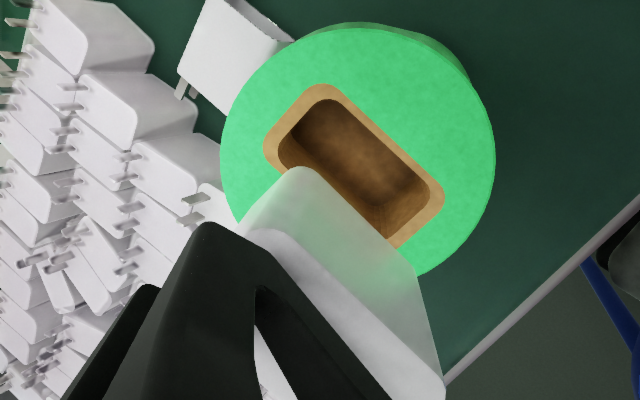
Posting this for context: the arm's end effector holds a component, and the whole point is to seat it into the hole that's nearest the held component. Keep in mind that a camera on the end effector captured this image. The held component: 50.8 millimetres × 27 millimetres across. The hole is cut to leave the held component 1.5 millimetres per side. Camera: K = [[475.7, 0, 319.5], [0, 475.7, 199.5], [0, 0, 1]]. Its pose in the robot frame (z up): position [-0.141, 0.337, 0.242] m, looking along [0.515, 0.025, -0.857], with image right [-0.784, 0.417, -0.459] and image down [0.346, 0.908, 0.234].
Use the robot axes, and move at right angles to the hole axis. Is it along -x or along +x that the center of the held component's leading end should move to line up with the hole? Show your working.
Move right ≈ 5.0 mm, along [-0.78, 0.49, -0.39]
Move to the far side ≈ -10.8 mm, along [0.57, 0.82, -0.09]
x: 5.0 × -0.78 + -10.8 × 0.57 = -10.1 mm
Answer: -x

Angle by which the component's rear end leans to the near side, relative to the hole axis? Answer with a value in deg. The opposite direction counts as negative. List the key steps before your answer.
Leading end at (331, 249)
30 mm back along its center line: (324, 299)
If it were straight, that would be at (324, 311)
The difference has a component of 11.8 px to the near side
At about 3.59 px/mm, that's 11.8 / 3.59 = 3.3 mm
Its rear end leans asin(3.3 / 30) = 6° that way, so its leading end points to the far side
Answer: 6

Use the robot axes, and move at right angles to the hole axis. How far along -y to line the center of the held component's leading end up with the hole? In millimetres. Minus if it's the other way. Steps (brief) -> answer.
Move right ≈ 5.0 mm, along [-0.78, 0.49, -0.39]
Move to the far side ≈ -10.8 mm, along [0.57, 0.82, -0.09]
y: 5.0 × 0.49 + -10.8 × 0.82 = -6.4 mm
Answer: 6.4

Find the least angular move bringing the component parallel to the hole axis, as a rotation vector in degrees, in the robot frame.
[-5, 3, -2]

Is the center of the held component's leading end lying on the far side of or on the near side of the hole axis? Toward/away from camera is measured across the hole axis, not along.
Far side

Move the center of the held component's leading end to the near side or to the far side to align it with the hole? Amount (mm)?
10.8 mm to the near side

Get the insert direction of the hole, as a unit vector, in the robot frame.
[0.28, -0.29, -0.92]

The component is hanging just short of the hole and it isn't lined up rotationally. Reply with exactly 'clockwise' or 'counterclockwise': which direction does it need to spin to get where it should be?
counterclockwise

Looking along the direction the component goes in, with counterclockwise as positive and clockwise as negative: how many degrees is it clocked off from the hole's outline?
-2°

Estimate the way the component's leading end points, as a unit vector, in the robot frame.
[0.33, -0.20, -0.92]

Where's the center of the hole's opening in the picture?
(354, 173)

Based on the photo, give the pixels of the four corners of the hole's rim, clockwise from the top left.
(326, 90), (438, 194), (378, 247), (269, 153)

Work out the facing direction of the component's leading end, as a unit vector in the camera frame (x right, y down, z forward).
[0.08, -0.28, 0.96]

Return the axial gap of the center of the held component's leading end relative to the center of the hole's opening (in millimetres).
36.9

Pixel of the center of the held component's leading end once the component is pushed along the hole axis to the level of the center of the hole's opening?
(337, 200)

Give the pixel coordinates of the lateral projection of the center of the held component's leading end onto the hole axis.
(352, 217)

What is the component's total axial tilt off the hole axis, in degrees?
6
